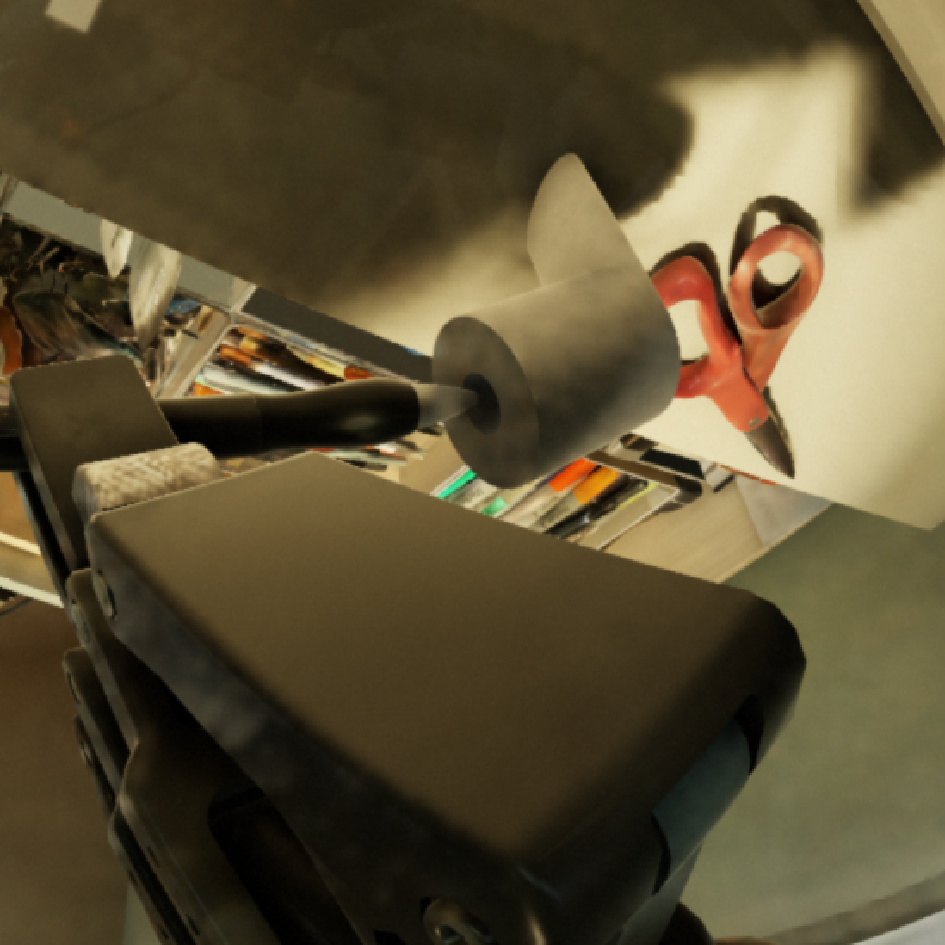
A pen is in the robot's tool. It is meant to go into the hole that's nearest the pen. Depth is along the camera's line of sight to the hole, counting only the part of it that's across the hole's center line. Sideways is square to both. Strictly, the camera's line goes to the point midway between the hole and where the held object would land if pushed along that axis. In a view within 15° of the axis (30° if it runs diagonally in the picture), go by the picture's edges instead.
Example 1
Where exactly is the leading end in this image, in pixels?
(475, 397)
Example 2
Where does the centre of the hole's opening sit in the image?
(480, 404)
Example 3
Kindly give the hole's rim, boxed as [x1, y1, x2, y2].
[461, 372, 500, 435]
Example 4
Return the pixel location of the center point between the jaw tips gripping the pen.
(64, 409)
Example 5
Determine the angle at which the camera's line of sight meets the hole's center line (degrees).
60 deg
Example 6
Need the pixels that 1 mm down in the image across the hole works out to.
4.8
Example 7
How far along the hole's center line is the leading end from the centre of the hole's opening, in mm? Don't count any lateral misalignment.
0.6 mm
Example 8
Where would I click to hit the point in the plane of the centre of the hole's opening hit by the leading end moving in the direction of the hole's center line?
(477, 396)
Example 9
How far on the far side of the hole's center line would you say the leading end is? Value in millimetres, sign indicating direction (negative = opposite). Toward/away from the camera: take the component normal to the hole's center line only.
0.1
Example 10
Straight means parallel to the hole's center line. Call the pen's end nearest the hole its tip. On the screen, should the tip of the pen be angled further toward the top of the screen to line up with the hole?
Yes
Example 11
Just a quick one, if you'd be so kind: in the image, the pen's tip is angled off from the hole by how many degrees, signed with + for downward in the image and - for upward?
+10°
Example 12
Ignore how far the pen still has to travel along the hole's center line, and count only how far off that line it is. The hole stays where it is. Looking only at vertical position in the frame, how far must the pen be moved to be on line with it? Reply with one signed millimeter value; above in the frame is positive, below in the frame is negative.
-1.6 mm
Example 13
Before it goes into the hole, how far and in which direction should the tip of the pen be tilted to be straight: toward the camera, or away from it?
5° toward the camera
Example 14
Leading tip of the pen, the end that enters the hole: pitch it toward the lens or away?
Toward the lens
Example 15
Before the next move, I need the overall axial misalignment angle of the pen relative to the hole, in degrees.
11 deg
